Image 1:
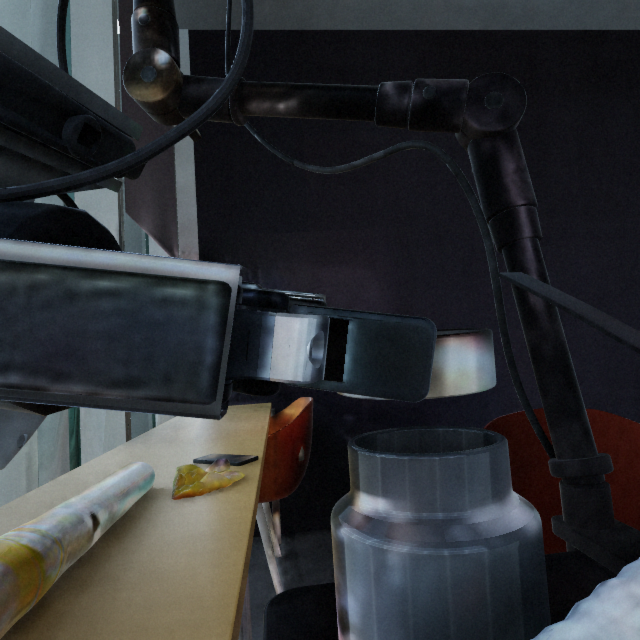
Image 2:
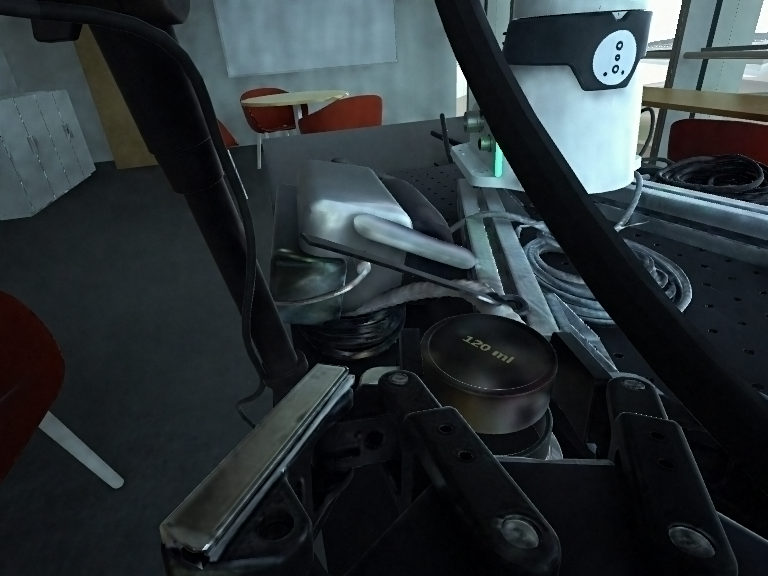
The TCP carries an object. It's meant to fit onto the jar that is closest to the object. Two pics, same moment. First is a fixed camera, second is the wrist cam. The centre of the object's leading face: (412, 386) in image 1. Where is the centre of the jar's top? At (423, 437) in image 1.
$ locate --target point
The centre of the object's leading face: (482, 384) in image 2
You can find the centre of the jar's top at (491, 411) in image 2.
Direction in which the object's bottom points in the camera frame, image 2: [-0.01, 0.88, 0.47]
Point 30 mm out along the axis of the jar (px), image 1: (414, 337)
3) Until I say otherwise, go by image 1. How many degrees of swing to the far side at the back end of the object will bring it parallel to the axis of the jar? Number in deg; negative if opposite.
5
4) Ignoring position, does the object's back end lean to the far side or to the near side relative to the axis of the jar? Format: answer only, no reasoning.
Near side
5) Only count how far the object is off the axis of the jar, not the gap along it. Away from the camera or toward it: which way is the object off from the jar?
away
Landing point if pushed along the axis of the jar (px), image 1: (416, 434)
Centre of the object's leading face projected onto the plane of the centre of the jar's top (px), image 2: (481, 414)
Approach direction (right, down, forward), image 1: [0.07, 0.99, -0.09]
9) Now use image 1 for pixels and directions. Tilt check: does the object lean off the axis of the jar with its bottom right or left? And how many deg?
0°
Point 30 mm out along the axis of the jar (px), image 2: (495, 348)
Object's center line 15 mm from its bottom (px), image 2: (487, 352)
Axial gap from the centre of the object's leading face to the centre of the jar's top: 15 mm
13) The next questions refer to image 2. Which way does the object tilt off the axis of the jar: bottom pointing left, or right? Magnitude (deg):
Left, 5°
